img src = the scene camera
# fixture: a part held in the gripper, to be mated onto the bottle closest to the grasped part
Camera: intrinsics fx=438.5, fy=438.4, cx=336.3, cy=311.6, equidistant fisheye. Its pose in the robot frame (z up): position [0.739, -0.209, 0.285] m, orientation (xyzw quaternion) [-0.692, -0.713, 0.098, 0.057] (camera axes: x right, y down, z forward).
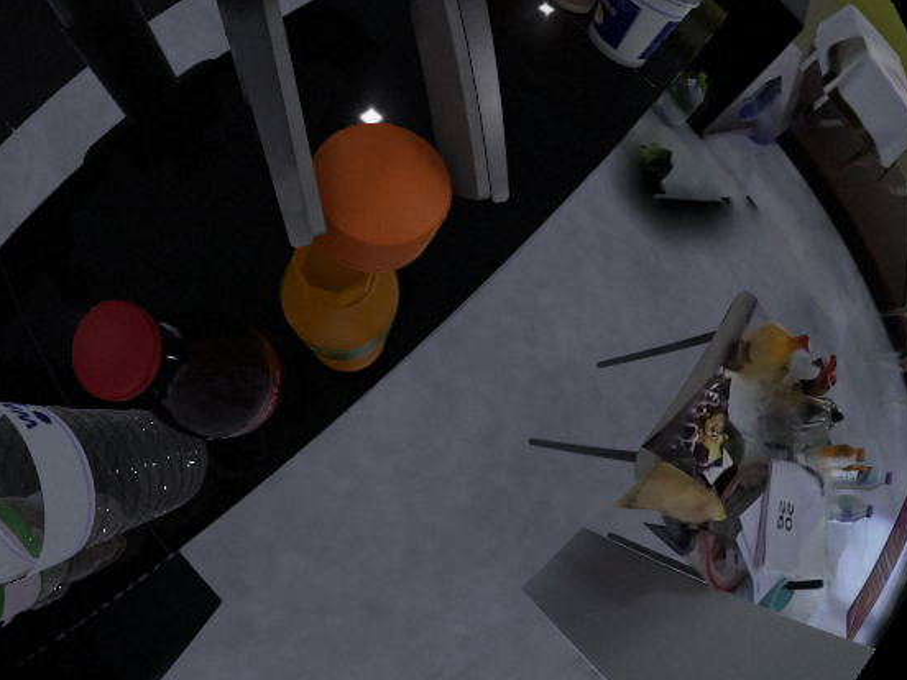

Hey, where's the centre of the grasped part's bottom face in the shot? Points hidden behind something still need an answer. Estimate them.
[371, 212]
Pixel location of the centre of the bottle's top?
[333, 256]
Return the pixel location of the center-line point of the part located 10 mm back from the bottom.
[377, 194]
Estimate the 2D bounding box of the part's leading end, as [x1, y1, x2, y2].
[307, 158, 433, 273]
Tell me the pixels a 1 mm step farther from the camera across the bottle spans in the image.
3.0
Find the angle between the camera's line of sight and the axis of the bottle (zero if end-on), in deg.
20
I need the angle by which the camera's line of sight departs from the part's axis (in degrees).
27
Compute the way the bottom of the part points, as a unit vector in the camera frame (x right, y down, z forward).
[-0.06, 0.22, 0.97]
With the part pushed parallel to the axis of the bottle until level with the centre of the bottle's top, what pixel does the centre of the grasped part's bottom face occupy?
[369, 252]
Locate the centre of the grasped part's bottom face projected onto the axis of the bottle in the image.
[326, 217]
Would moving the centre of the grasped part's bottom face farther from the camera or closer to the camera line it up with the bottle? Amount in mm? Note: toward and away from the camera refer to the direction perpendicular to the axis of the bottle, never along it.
0.6 mm closer
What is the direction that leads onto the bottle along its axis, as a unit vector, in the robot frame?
[0.00, 0.00, -1.00]
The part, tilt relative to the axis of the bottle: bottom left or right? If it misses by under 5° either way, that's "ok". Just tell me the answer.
left
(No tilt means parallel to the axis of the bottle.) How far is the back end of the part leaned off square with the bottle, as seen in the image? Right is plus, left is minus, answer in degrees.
7°
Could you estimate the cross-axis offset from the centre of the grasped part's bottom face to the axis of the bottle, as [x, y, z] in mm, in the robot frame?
[1.6, -11.4, 0.0]
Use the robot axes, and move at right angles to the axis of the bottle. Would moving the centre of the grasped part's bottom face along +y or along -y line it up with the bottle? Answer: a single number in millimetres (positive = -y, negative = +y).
11.4
